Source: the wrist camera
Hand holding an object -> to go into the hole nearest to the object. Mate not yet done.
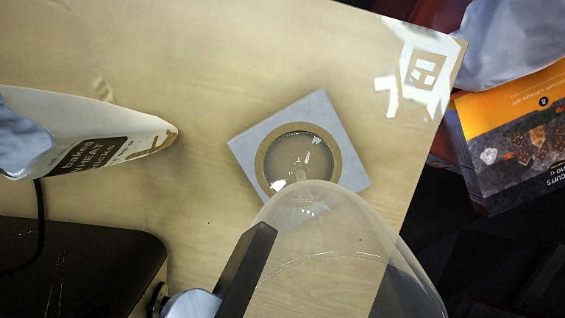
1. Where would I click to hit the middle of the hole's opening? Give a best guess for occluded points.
[298, 166]

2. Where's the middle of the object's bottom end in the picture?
[299, 168]

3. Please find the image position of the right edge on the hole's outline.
[333, 165]

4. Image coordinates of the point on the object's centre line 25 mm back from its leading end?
[300, 176]

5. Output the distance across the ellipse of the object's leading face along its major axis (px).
74

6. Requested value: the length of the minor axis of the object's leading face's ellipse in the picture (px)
70

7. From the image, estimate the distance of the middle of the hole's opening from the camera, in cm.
30.6 cm

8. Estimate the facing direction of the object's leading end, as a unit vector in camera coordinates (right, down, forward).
[0.00, -0.27, 0.96]

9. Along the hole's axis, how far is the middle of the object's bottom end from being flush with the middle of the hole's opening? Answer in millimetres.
Can't tell exactly at this size: probably 0 to 29 mm. A closer look would settle it.

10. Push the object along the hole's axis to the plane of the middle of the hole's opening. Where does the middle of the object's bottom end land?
[297, 165]

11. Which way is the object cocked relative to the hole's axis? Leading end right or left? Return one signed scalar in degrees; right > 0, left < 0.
2.3

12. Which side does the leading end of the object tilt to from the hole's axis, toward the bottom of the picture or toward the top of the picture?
up

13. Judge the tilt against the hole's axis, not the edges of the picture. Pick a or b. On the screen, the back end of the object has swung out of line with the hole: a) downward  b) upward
a

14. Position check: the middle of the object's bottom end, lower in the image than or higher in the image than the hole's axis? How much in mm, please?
1.0 mm higher
